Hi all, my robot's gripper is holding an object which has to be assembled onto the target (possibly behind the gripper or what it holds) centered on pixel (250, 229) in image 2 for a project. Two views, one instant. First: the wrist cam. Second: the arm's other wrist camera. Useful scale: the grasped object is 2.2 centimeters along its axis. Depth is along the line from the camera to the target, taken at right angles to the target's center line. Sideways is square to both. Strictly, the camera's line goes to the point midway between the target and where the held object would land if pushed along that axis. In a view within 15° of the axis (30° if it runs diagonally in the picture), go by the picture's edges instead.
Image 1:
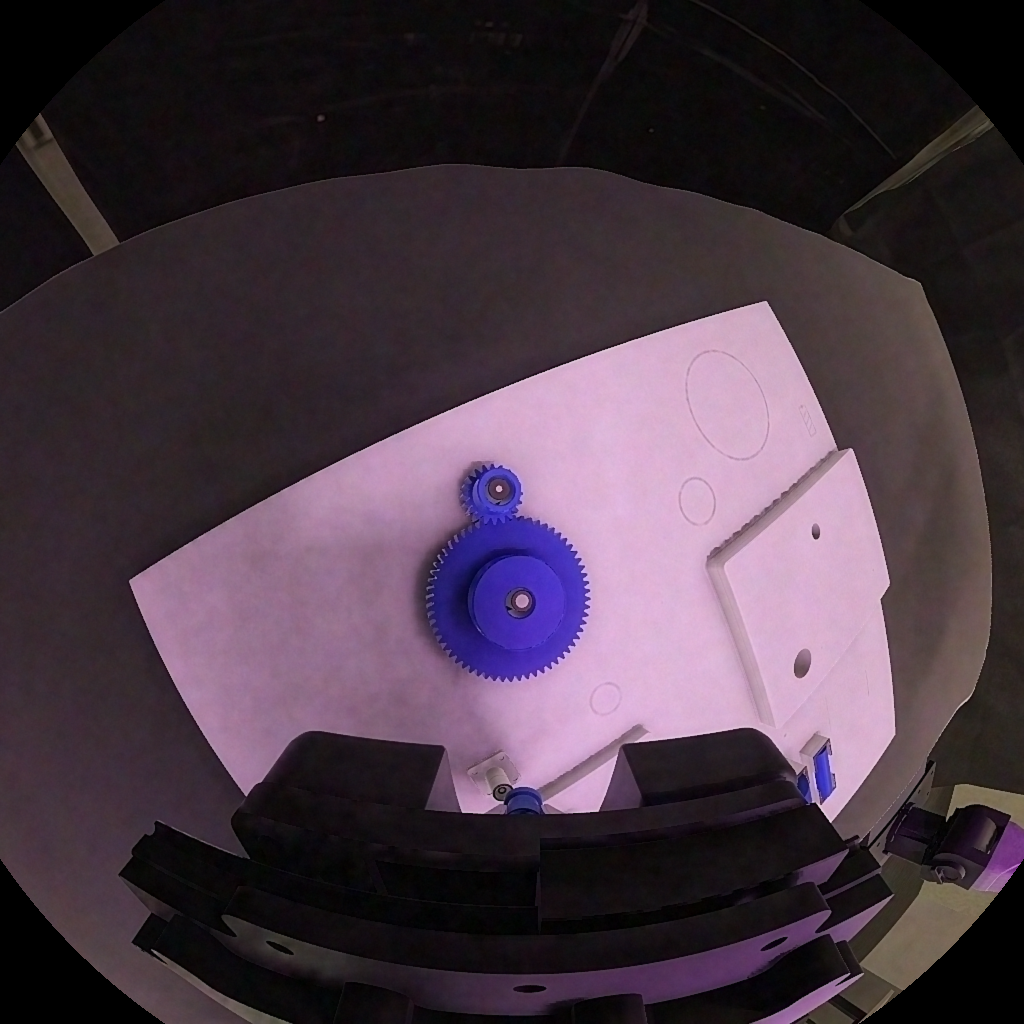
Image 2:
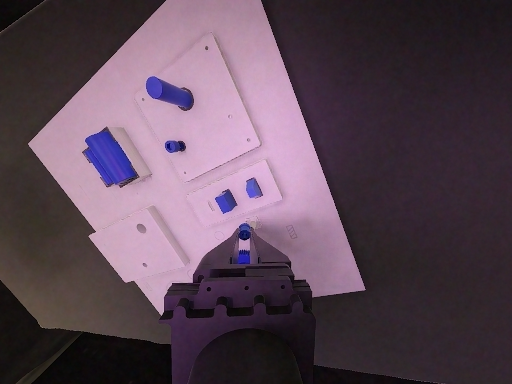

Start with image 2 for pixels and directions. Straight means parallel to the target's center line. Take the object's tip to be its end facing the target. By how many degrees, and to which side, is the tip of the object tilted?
14° to the left
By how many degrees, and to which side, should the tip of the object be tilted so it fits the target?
14° to the right
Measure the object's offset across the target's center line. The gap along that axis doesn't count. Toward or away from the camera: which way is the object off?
Toward the camera
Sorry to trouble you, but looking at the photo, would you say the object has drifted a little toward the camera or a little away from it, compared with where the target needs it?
toward
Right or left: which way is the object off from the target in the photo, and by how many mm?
Left, 8 mm
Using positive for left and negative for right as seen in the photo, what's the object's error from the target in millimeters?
+8 mm
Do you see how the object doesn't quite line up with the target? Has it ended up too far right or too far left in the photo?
It's ended up too far left.
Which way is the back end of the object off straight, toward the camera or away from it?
Toward the camera, by 6°.
